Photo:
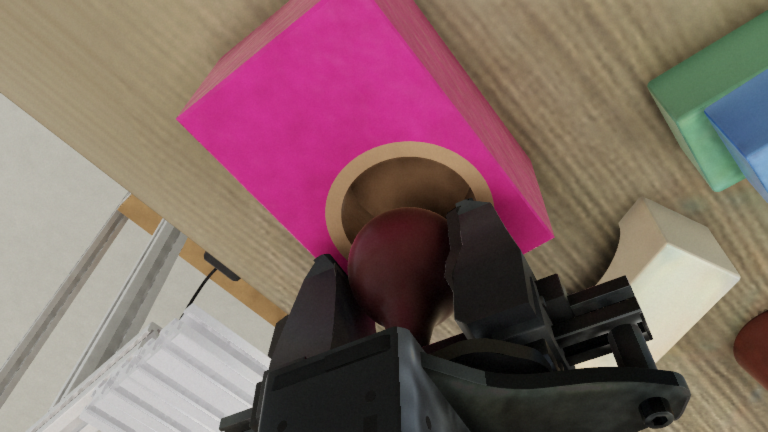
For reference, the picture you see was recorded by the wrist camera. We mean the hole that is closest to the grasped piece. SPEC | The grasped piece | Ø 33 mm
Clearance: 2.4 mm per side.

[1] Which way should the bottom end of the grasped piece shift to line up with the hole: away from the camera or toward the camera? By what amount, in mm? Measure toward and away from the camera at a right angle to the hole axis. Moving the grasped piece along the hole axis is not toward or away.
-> toward, 8.7 mm
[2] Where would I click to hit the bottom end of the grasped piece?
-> (409, 249)
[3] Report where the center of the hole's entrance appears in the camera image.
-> (409, 217)
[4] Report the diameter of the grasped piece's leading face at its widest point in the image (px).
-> 105 px
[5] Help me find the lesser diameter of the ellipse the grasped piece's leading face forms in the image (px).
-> 86 px
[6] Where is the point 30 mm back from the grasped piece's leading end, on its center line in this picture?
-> (409, 320)
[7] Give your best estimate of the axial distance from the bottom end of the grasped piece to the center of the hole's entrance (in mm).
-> 2.9 mm
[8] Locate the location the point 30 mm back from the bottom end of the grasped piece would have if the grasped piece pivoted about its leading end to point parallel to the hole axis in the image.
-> (408, 321)
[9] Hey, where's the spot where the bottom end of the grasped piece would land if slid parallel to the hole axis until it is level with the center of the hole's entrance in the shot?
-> (409, 243)
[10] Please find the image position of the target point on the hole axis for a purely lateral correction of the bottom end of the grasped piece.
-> (409, 223)
